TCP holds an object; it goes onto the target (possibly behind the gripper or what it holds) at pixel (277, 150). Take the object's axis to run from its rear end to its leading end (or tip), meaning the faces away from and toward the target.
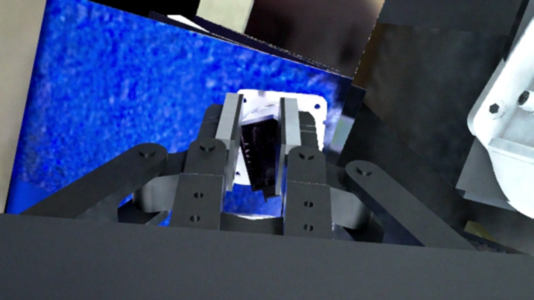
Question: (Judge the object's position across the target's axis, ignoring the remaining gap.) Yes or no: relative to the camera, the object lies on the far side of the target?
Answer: No
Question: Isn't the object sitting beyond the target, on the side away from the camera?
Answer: No
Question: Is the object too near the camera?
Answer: Yes
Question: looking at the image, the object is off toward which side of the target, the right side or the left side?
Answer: the left side
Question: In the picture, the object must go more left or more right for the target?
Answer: More right
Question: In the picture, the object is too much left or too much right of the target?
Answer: Too much left
